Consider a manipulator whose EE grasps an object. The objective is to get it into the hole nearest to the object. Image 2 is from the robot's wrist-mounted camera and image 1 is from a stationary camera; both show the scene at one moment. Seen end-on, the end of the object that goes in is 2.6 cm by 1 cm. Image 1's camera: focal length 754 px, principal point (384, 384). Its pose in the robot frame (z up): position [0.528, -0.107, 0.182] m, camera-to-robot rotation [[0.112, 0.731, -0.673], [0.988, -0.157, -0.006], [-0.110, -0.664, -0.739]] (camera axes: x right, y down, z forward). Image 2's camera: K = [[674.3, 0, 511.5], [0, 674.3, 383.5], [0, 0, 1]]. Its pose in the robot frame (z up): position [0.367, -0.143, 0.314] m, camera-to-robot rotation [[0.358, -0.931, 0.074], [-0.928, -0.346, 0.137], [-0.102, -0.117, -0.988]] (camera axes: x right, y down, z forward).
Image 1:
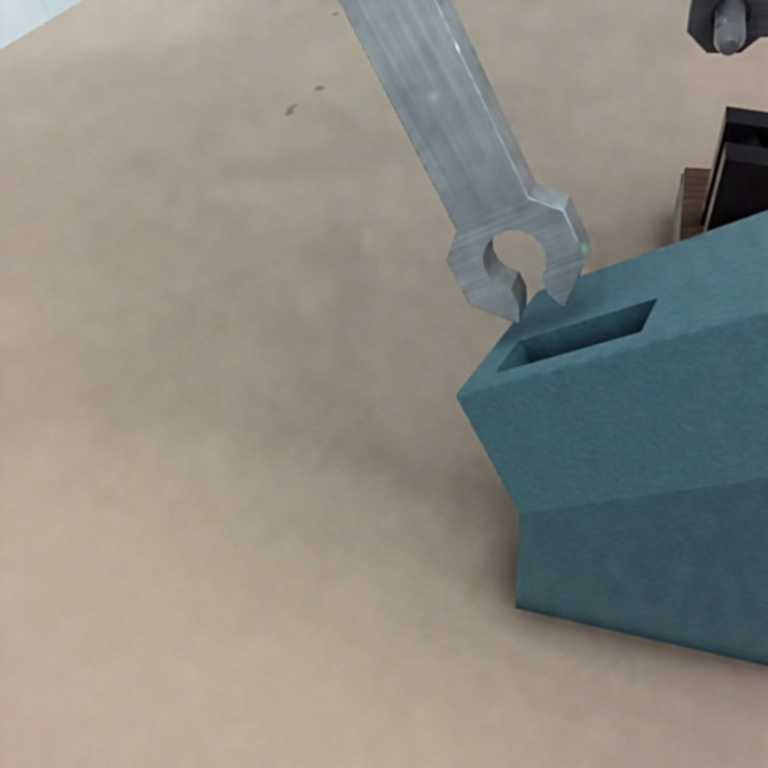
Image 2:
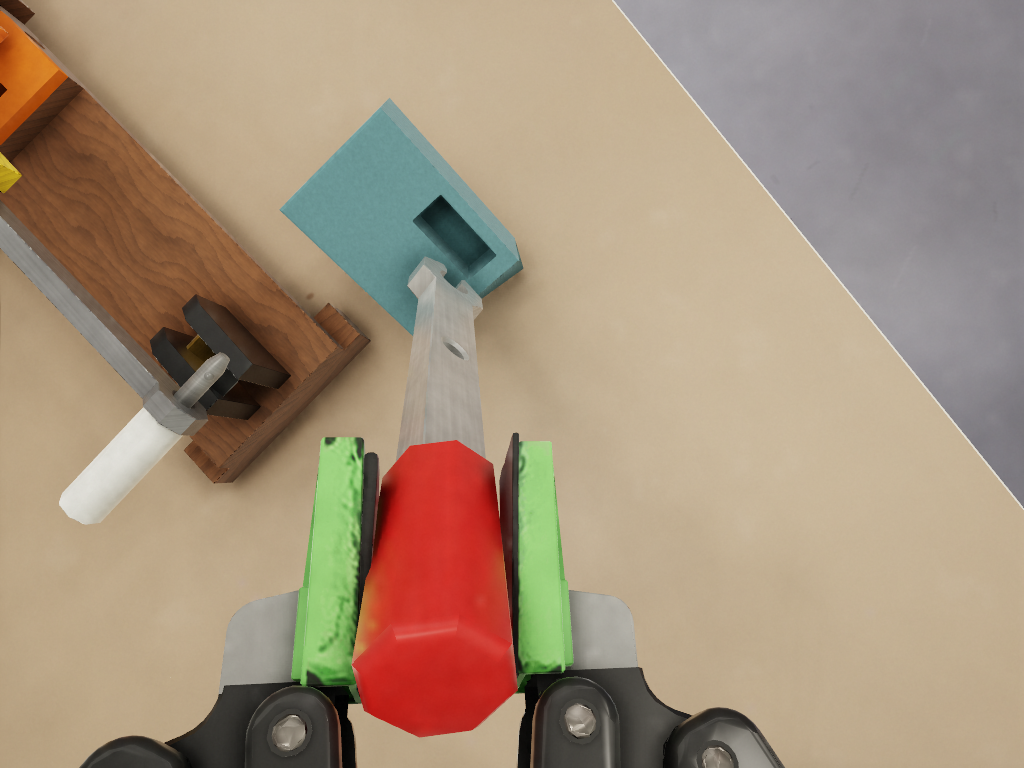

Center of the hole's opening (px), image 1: (573, 337)
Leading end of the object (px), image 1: (544, 305)
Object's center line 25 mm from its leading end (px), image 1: (492, 199)
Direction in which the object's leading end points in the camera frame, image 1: [0.48, 0.82, 0.32]
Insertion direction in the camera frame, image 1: [0.48, 0.84, 0.26]
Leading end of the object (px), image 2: (446, 282)
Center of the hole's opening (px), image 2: (455, 238)
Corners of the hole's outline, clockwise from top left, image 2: (411, 220), (440, 194), (497, 255), (468, 279)
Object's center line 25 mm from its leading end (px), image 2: (445, 303)
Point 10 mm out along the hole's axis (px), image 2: (454, 246)
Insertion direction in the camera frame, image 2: [-0.05, -0.48, 0.87]
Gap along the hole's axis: 3.8 mm
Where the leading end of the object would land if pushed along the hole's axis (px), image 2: (446, 278)
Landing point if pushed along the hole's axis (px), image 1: (552, 321)
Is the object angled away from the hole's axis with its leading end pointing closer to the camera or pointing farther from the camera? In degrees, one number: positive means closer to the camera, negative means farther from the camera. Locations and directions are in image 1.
-4
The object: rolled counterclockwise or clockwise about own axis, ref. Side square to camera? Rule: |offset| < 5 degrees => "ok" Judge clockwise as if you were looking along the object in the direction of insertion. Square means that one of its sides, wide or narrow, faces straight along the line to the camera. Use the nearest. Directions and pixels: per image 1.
Clockwise
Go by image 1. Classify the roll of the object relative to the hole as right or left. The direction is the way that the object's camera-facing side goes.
Right
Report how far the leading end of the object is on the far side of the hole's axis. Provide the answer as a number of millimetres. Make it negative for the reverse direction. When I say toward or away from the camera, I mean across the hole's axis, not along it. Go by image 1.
15.9
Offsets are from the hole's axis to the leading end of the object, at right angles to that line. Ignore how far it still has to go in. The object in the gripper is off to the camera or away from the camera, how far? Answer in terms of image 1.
Away from the camera, 15.9 mm.
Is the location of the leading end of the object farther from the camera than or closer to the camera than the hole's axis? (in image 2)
Farther
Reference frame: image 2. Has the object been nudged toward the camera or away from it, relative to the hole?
Away from it
